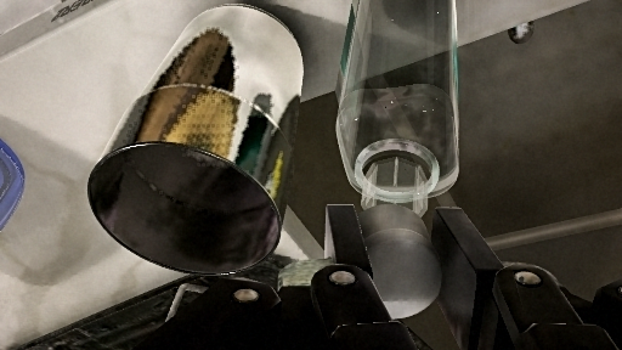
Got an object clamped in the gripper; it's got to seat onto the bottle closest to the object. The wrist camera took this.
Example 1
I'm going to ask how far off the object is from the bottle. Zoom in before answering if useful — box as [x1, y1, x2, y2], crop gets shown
[280, 150, 480, 350]
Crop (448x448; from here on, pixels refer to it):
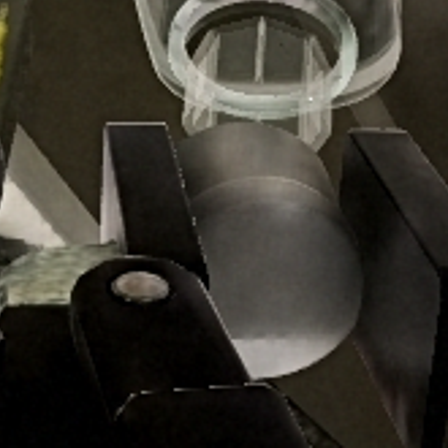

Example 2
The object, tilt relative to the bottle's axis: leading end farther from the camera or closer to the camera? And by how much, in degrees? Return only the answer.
20° farther

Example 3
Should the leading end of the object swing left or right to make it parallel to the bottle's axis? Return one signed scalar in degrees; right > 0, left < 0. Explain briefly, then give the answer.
Leading end at (236, 205)
10 mm back along its center line: (249, 251)
If it were straight, that would be at (230, 272)
The difference has a component of 17.6 px right
At about 8.79 px/mm, that's 17.6 / 8.79 = 2.0 mm
Its tail end leans asin(2.0 / 10) = 12° that way, so its leading end points left
Answer: 12

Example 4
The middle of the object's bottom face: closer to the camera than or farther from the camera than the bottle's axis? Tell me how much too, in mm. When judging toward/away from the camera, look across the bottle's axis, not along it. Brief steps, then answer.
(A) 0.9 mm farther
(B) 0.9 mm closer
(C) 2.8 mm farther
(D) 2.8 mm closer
Leading end at (236, 205), bottle at (255, 129)
Gap along the axis ≈ 10.0 mm
Pushed straight on, it lands at (241, 143)
Its miss has a component of 15.3 px farther from the camera
Scale that way ≈ 5.38 px/mm
Offset = 15.3 / 5.38 = 2.8 mm
Answer: C

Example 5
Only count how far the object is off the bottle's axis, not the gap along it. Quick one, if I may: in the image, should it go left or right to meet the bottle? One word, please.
right

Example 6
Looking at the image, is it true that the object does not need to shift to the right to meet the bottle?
No
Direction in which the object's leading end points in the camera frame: [-0.06, -0.43, 0.90]
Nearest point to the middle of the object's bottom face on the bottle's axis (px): (251, 191)
